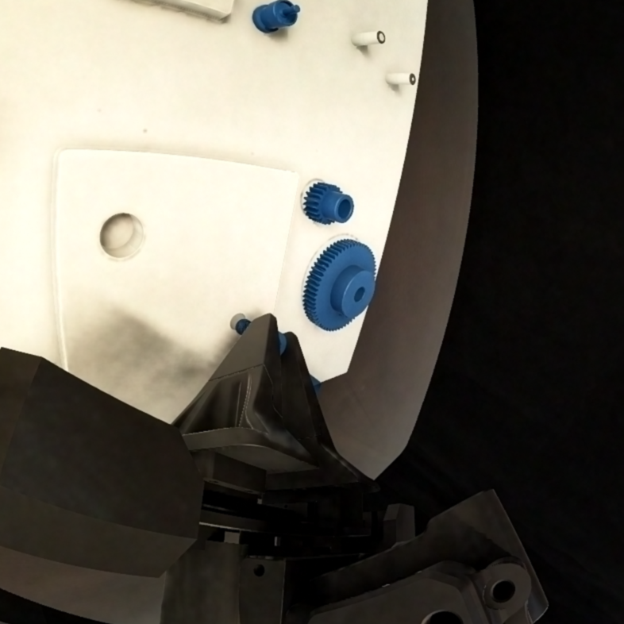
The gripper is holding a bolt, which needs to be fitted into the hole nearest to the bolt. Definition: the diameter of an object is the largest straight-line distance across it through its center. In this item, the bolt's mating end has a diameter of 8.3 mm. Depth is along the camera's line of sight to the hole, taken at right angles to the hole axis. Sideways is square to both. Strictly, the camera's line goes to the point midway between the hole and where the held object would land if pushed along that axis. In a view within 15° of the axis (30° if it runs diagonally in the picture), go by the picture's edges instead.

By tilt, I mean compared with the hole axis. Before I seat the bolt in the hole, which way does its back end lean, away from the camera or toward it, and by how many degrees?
Toward the camera, by 9.9 degrees.
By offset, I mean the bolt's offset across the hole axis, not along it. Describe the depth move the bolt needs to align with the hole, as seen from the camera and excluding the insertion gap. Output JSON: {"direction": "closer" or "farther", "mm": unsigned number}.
{"direction": "closer", "mm": 3.3}
